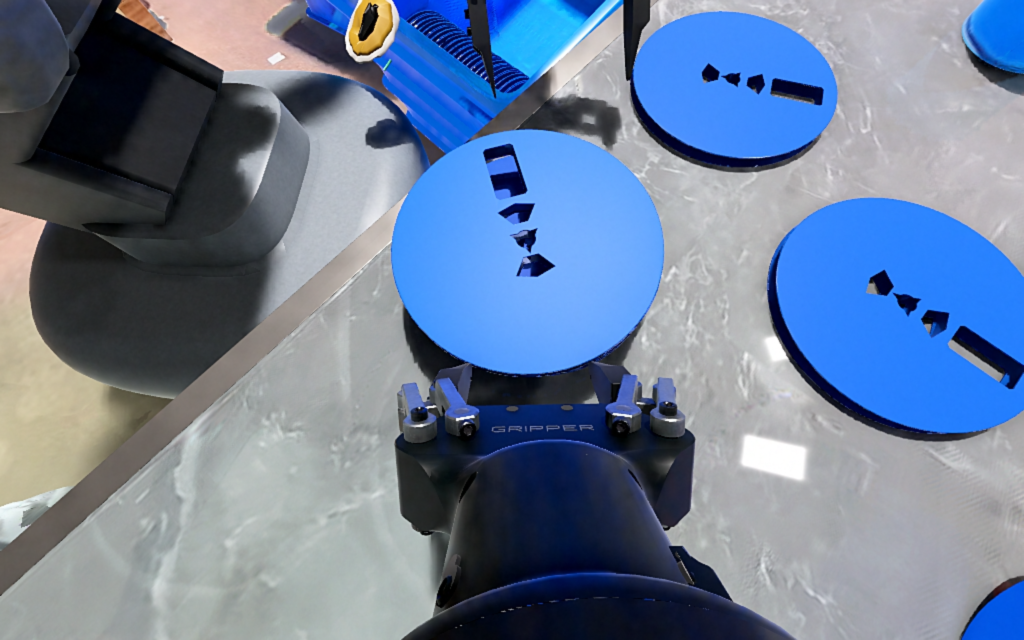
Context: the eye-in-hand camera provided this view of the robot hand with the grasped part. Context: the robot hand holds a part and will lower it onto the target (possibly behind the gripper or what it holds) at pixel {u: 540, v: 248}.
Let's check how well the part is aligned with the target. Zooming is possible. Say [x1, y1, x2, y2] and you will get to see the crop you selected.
[190, 0, 760, 570]
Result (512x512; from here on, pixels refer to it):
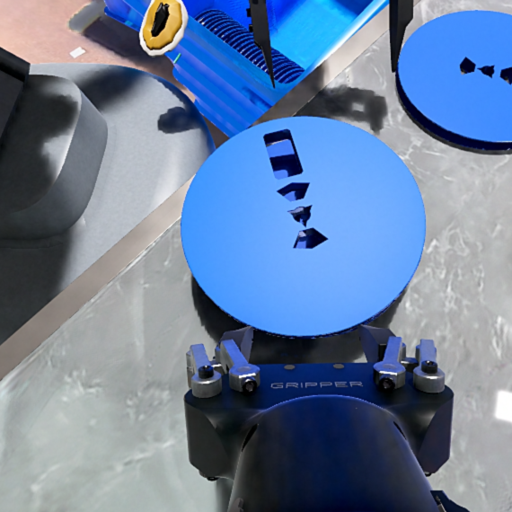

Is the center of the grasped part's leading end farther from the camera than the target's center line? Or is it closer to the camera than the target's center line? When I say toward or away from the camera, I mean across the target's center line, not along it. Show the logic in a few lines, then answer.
Leading end at [301, 222], target at [314, 222]
Gap along the axis ≈ 19.8 mm
Pushed straight on, it lands at [301, 234]
Its miss has a component of 11.8 px closer to the camera
Scale that way ≈ 1.09 px/mm
Offset = 11.8 / 1.09 = 10.8 mm
=> Closer

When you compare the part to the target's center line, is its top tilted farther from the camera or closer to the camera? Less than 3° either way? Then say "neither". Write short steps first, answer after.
If it were straight, the part would be seen about 30° from end-on
It's seen about 28° from end-on
Its top leans 30 - 28 = 2° closer to the camera, so its leading end points farther from the camera
=> neither

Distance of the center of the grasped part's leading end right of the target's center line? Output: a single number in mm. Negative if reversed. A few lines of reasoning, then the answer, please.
Leading end at [301, 222], target at [314, 222]
Gap along the axis ≈ 19.8 mm
Pushed straight on, it lands at [301, 234]
Its miss has a component of 12.7 px left
Scale that way ≈ 1.22 px/mm
Offset = 12.7 / 1.22 = 10.4 mm
=> -10.4

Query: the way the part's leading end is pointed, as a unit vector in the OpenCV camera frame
[0.04, 0.29, 0.95]

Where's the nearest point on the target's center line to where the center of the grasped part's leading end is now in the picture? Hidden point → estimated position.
[315, 209]
